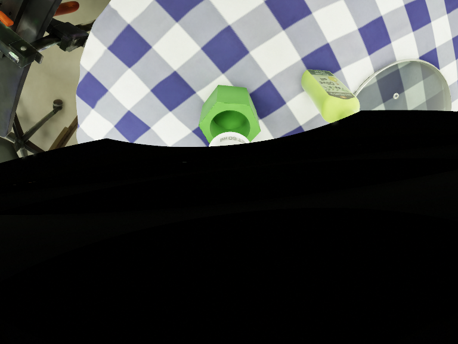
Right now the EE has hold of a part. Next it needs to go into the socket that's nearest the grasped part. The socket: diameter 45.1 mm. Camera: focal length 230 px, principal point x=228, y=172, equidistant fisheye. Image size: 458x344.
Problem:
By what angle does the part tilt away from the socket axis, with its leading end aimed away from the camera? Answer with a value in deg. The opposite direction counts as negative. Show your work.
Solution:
Leading end at x=230, y=152
10 mm back along its center line: x=230, y=157
If it were straight, that would be at x=230, y=159
The difference has a component of 1.8 px toward the camera
At about 0.83 px/mm, that's 1.8 / 0.83 = 2.2 mm
Its back end leans asin(2.2 / 10) = 13° that way, so its leading end points away from the camera
Final answer: 13

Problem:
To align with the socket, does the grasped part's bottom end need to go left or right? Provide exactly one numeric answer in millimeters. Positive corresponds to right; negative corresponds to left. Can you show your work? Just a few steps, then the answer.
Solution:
Leading end at x=230, y=152, socket at x=230, y=128
Gap along the axis ≈ 39.0 mm
Pushed straight in, it lands at x=229, y=131
Its miss has a component of 0.3 px left
Scale that way ≈ 0.9 px/mm
Offset = 0.3 / 0.9 = 0.3 mm
Final answer: 0.3

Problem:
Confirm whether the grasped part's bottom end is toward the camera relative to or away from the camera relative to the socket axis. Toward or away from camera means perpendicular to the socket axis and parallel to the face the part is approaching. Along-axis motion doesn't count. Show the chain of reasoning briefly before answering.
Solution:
Leading end at x=230, y=152, socket at x=230, y=128
Gap along the axis ≈ 39.0 mm
Pushed straight in, it lands at x=229, y=131
Its miss has a component of 3.6 px away from the camera
Scale that way ≈ 0.76 px/mm
Offset = 3.6 / 0.76 = 4.7 mm
Final answer: Away
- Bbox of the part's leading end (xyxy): [207, 131, 252, 172]
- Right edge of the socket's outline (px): x=250, y=128
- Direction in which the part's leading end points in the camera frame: [-0.01, -0.49, 0.87]
